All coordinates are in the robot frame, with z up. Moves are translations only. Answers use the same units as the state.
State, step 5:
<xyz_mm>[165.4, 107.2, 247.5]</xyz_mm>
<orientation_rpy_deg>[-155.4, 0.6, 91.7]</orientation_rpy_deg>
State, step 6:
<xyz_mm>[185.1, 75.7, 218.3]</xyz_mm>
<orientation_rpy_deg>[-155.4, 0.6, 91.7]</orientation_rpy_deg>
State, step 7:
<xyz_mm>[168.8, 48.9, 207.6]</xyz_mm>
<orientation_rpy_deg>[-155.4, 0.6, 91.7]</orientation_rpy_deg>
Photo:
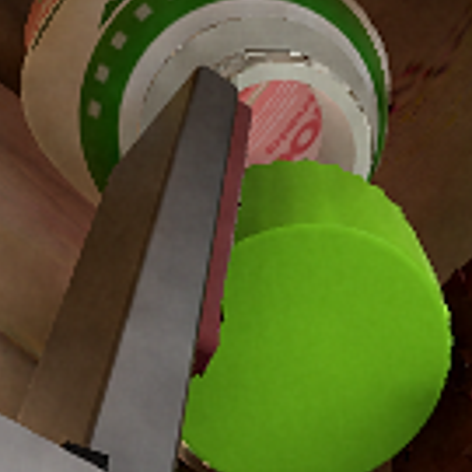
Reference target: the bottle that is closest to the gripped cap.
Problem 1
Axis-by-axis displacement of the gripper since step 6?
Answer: [-16.3, -26.8, -10.7]
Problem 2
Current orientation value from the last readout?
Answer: [-155.4, 0.6, 91.7]
